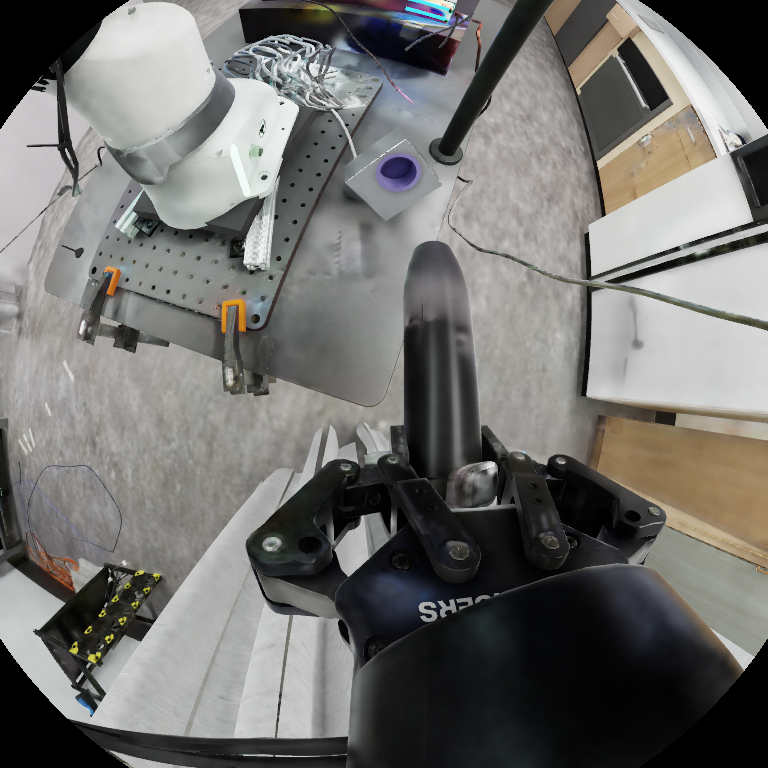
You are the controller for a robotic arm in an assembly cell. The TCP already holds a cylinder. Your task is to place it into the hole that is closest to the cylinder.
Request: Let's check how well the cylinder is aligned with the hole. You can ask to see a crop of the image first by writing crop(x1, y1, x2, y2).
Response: crop(250, 10, 700, 460)
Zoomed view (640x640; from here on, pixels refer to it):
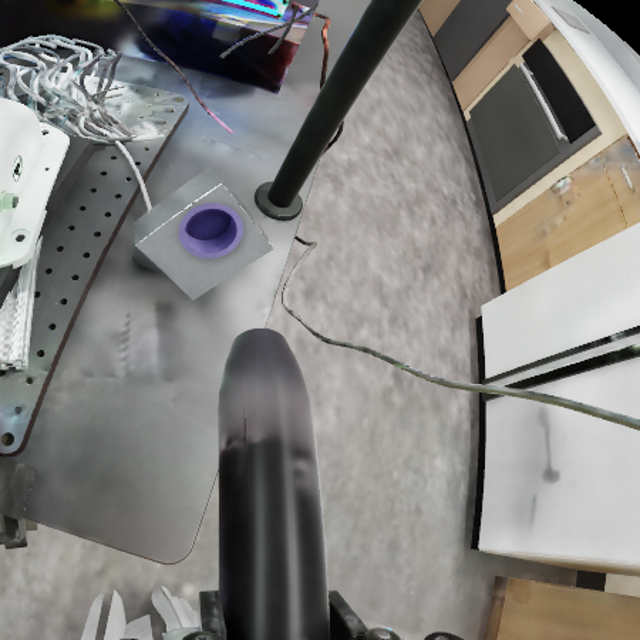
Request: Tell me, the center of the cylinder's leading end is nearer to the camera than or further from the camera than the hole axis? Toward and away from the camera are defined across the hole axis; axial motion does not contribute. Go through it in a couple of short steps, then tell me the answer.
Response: Leading end at x=259, y=344, hole at x=211, y=231
Gap along the axis ≈ 152.5 mm
Pushed straight in, it lands at x=211, y=216
Its miss has a component of 14.7 px nearer to the camera
Scale that way ≈ 1.21 px/mm
Offset = 14.7 / 1.21 = 12.1 mm
Answer: Nearer
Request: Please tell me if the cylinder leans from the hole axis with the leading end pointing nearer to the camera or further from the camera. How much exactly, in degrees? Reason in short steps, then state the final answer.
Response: Leading end at x=259, y=344
50 mm back along its center line: x=266, y=439
If it were straight, that would be at x=285, y=425
The difference has a component of 10.3 px further from the camera
At about 1.56 px/mm, that's 10.3 / 1.56 = 6.6 mm
Its tail end leans asin(6.6 / 50) = 8° that way, so its leading end points nearer to the camera
Answer: Nearer, 8°
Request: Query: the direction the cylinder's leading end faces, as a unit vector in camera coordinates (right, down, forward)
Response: [0.02, -0.96, 0.29]
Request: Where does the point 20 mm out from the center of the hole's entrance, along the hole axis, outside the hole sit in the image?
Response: x=215, y=242
